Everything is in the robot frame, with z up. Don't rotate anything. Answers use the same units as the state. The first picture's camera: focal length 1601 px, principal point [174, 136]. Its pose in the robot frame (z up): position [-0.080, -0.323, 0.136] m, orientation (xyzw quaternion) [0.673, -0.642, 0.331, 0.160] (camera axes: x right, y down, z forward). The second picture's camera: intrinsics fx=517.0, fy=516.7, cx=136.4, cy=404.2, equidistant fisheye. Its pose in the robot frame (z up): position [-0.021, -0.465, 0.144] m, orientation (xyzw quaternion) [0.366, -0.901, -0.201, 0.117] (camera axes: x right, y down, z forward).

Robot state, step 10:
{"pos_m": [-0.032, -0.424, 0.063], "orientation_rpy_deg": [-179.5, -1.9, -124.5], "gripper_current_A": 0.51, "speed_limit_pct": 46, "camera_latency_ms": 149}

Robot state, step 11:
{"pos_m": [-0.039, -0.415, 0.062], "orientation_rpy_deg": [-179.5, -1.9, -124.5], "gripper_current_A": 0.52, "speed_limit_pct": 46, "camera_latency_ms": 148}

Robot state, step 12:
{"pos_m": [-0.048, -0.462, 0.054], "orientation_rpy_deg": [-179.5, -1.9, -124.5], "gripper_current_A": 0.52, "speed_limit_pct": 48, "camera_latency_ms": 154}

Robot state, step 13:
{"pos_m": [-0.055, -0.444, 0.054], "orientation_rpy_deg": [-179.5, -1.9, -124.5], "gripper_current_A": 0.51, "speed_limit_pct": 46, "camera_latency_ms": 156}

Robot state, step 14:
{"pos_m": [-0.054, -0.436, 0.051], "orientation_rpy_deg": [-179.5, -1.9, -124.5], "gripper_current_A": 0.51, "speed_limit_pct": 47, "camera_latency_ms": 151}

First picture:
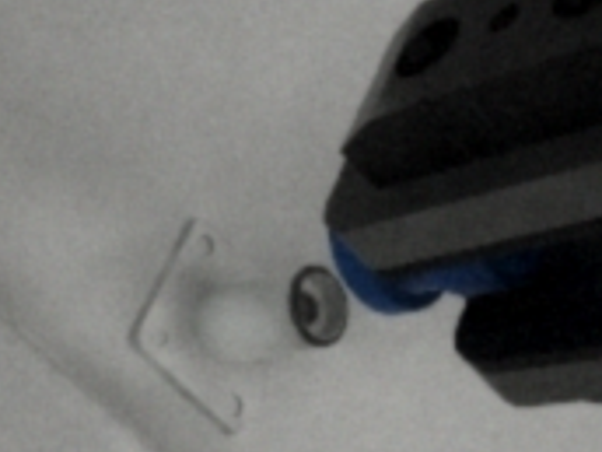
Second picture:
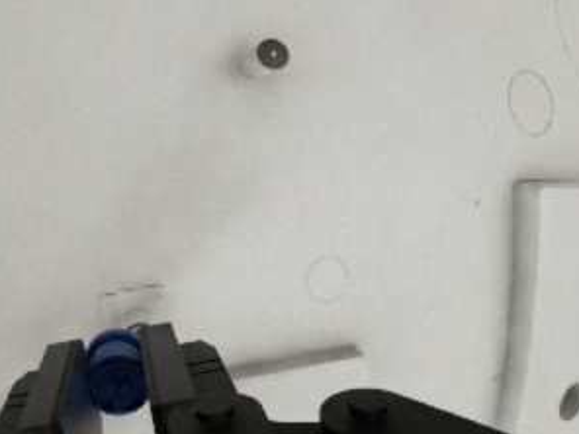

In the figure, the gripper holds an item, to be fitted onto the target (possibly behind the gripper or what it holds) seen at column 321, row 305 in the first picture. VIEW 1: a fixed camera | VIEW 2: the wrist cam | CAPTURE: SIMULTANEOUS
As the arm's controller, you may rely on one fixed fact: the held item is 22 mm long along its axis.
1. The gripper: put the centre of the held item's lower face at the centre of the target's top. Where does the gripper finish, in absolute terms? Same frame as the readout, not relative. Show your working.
Now at [-0.054, -0.436, 0.051]
Move by [-0.004, -0.004, -0.012]
x: -0.054 - 0.004 = -0.058
y: -0.436 - 0.004 = -0.440
z: 0.051 - 0.012 = 0.039
Final answer: [-0.058, -0.440, 0.039]
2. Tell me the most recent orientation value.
[-179.5, -1.9, -124.5]
